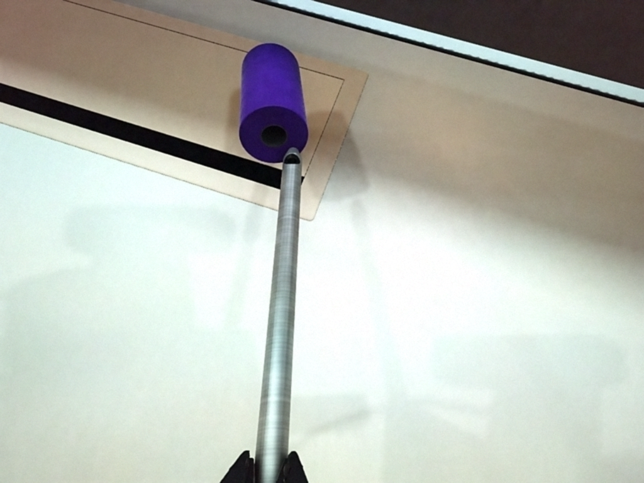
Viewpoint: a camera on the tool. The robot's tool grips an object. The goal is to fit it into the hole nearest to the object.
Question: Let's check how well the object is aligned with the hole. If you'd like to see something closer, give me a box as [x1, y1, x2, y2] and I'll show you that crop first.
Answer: [220, 80, 340, 200]
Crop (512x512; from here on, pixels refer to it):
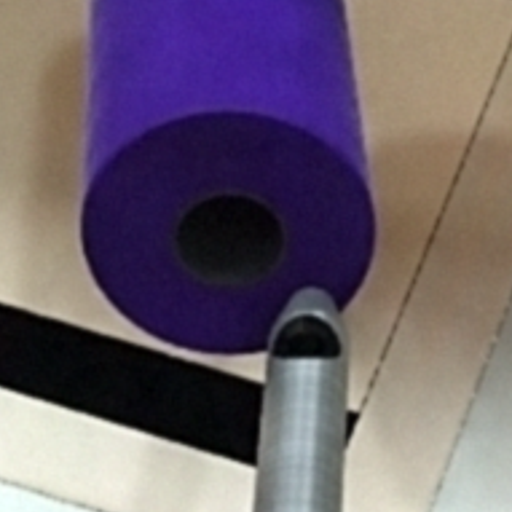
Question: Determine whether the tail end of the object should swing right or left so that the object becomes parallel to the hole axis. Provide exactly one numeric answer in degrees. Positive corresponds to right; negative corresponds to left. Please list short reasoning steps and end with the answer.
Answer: Leading end at (312, 304)
20 mm back along its center line: (302, 438)
If it were straight, that would be at (325, 436)
The difference has a component of 22.6 px left
At about 10.79 px/mm, that's 22.6 / 10.79 = 2.1 mm
Its tail end leans asin(2.1 / 20) = 6° that way, so its leading end points right
Answer: 6
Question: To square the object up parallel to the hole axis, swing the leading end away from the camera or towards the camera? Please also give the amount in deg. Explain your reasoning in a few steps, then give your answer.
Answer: If it were straight, the object would be seen about 37° from end-on
It's seen about 38° from end-on
Its tail end leans 38 - 37 = 1° away from the camera, so its leading end points towards the camera
Answer: 1° away
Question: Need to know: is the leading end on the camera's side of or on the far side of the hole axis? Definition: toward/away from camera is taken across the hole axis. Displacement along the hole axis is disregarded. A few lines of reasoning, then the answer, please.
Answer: Leading end at (312, 304), hole at (230, 240)
Gap along the axis ≈ 5.4 mm
Pushed straight in, it lands at (309, 271)
Its miss has a component of 35.6 px away from the camera
Scale that way ≈ 8.31 px/mm
Offset = 35.6 / 8.31 = 4.3 mm
Answer: Far side
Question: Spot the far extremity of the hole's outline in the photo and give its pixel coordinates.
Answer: (234, 284)
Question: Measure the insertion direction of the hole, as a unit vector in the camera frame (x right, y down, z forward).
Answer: [-0.10, -0.75, 0.65]
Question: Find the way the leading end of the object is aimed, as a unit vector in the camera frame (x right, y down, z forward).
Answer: [0.00, -0.76, 0.65]
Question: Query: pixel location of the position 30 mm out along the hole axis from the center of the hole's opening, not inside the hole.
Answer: (240, 440)
